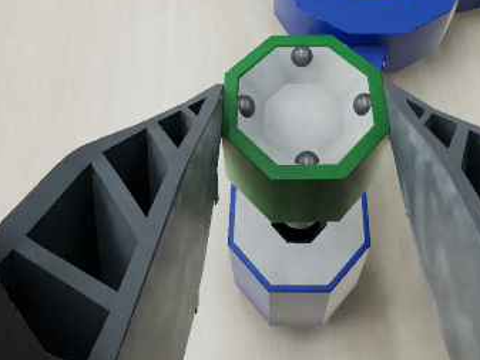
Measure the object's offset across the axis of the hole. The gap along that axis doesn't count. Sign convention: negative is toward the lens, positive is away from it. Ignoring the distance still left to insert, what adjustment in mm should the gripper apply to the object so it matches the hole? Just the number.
5.0
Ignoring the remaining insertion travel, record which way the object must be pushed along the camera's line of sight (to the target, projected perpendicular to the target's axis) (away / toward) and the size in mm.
Away, 5.0 mm
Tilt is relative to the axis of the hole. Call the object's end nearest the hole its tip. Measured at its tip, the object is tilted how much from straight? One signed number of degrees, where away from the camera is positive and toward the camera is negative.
-5°
